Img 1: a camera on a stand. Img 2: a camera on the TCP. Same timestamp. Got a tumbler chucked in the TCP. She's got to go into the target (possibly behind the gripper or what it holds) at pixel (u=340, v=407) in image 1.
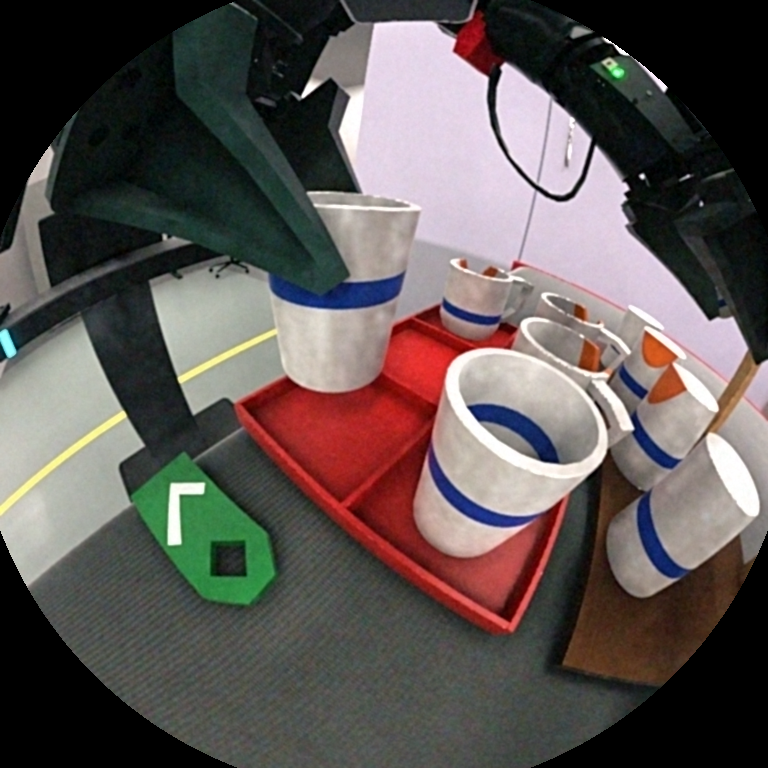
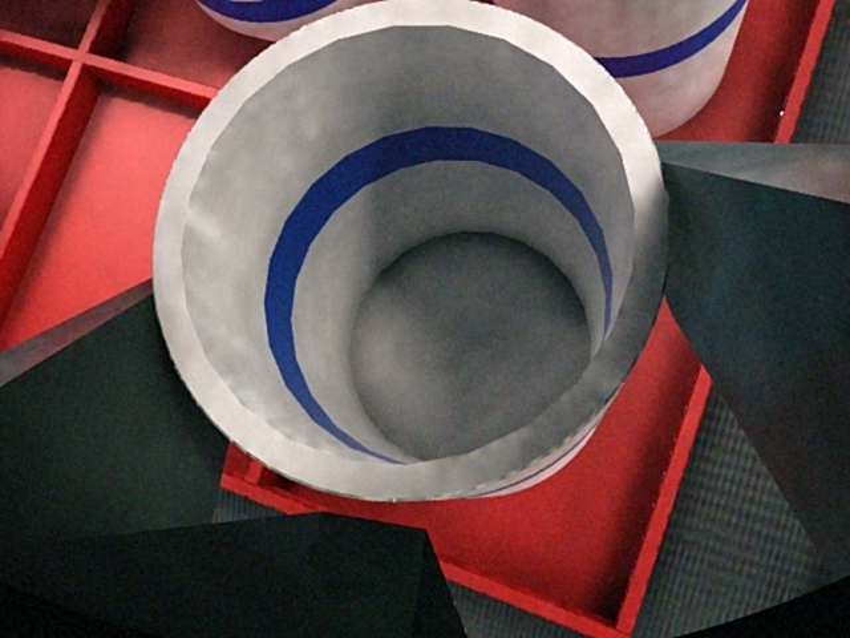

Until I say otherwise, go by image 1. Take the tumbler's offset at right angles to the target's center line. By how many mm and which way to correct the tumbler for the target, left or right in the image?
4.0 mm right

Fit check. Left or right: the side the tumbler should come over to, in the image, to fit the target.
Right

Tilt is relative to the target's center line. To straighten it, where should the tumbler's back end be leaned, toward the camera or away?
It should be leaned away from the camera.

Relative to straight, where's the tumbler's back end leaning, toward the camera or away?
It's leaning toward the camera.

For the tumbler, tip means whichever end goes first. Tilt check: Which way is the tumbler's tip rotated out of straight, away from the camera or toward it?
The tip is rotated 3° away from the camera.
